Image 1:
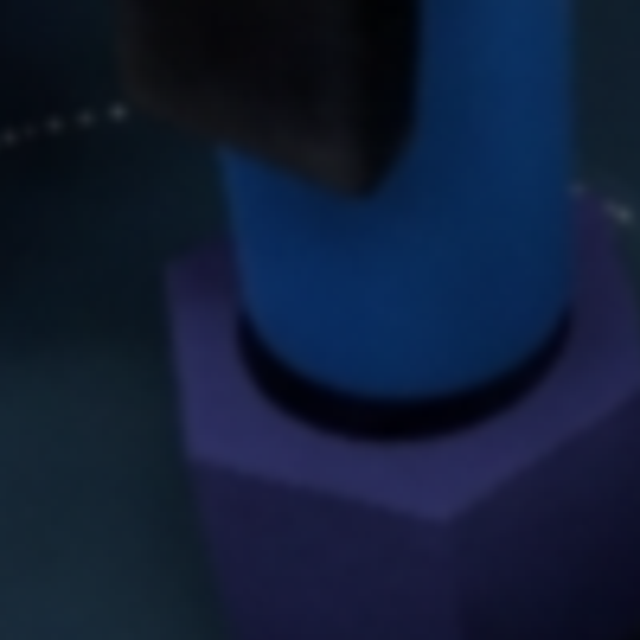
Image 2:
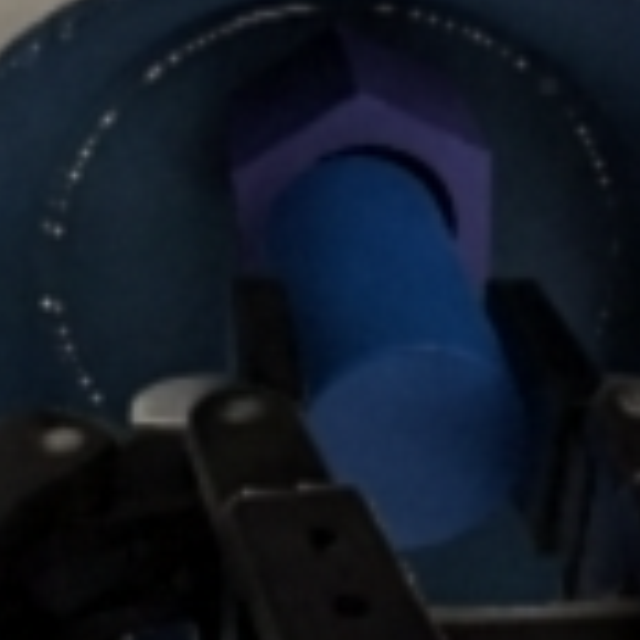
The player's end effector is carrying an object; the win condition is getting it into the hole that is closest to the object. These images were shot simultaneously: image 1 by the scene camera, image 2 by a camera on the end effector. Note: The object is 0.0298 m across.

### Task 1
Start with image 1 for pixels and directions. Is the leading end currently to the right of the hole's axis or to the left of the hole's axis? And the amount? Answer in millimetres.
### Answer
Right, 0.9 mm
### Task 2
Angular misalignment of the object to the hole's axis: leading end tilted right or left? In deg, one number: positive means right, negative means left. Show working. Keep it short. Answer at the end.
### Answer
Leading end at (409, 278)
10 mm back along its center line: (402, 199)
If it were straight, that would be at (398, 197)
The difference has a component of 3.8 px right
At about 11.43 px/mm, that's 3.8 / 11.43 = 0.3 mm
Its back end leans asin(0.3 / 10) = 2° that way, so its leading end points left
=> -2
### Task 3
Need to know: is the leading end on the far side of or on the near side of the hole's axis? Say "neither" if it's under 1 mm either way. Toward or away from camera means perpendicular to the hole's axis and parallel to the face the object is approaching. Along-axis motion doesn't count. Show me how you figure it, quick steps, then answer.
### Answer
Image 1: leading end at (409, 278), hole at (404, 316)
Image 2: leading end at (351, 241), hole at (365, 231)
Let g be the gap along the axis, d the offset away from image 1's camera, and s the offset to the right in image 1
s ≈ 0.9 mm
In image 1 it looks 3.4 mm out along the axis: 0.7 g + 0.71 d = 3.4
In image 2 it looks -2.5 mm across the axis (right is positive): -0.96 d - 0.28 s = -2.5
Solving: g = 2.5 mm, d = 2.3 mm
=> Far side
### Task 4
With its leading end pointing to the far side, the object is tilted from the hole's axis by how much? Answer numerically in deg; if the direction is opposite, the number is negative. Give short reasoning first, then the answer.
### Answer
Leading end at (409, 278)
10 mm back along its center line: (402, 199)
If it were straight, that would be at (398, 197)
The difference has a component of 2.2 px to the near side
At about 7.71 px/mm, that's 2.2 / 7.71 = 0.3 mm
Its back end leans asin(0.3 / 10) = 2° that way, so its leading end points to the far side
=> +2
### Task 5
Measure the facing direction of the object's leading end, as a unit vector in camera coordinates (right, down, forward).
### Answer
[-0.02, 0.66, 0.75]
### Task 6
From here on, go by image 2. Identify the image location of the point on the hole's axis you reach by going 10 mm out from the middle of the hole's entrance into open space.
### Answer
(373, 261)
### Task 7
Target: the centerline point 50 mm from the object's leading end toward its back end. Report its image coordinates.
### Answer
(399, 410)
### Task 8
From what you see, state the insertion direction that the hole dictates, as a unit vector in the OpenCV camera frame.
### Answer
[-0.02, -0.50, 0.86]
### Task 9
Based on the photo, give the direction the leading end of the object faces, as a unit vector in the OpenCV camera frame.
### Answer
[-0.03, -0.47, 0.88]
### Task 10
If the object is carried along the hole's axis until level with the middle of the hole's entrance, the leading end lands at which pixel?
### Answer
(349, 234)
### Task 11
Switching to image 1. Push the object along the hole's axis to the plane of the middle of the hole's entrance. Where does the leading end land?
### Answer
(412, 296)
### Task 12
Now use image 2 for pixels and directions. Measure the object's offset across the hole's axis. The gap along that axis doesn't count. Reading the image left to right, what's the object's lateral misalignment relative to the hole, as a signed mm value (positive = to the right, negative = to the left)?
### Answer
-2.5 mm
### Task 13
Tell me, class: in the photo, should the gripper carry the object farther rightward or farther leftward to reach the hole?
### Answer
It should carry it farther rightward.
